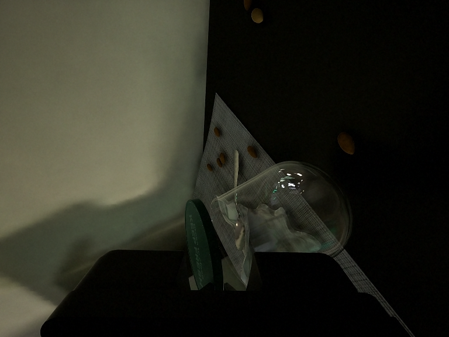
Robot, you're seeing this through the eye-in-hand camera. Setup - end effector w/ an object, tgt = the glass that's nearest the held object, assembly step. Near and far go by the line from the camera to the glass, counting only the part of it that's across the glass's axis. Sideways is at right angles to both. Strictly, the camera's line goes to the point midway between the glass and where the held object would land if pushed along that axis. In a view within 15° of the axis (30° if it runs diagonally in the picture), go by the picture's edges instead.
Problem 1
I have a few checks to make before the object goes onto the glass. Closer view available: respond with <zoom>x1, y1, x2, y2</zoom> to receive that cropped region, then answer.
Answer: <zoom>100, 157, 280, 337</zoom>
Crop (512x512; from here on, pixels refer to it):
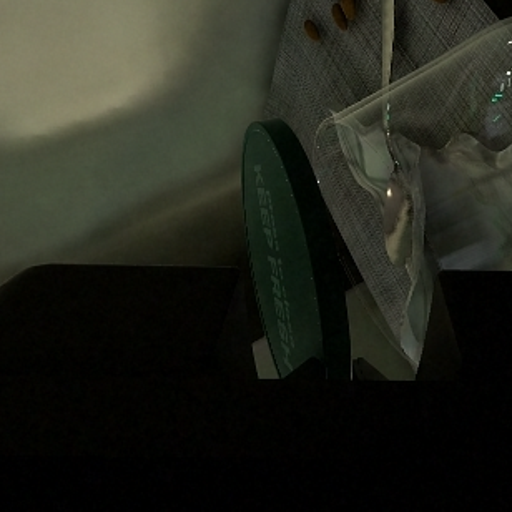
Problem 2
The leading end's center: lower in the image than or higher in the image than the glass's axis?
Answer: higher
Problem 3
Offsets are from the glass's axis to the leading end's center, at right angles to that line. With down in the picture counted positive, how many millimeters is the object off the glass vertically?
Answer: -6 mm
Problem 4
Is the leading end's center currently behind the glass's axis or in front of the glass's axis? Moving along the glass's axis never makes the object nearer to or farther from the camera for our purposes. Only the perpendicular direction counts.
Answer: behind
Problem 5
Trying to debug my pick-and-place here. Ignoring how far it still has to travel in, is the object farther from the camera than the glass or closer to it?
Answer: Farther
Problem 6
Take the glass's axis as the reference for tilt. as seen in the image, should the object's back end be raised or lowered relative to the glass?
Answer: it should be lowered.
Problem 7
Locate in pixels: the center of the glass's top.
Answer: (371, 241)
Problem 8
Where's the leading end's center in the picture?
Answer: (295, 258)
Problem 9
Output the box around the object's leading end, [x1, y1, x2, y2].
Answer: [259, 117, 351, 420]
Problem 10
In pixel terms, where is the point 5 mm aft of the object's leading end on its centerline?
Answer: (279, 262)
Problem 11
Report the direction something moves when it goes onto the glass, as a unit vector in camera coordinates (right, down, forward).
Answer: [0.85, -0.28, 0.44]
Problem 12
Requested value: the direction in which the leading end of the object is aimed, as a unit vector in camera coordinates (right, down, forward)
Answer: [0.92, -0.11, 0.39]
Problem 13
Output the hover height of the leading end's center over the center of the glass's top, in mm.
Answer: 14 mm
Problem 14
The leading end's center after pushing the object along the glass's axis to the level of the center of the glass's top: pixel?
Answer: (333, 238)
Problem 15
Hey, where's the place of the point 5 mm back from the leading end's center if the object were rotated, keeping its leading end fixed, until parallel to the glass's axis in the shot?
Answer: (280, 265)
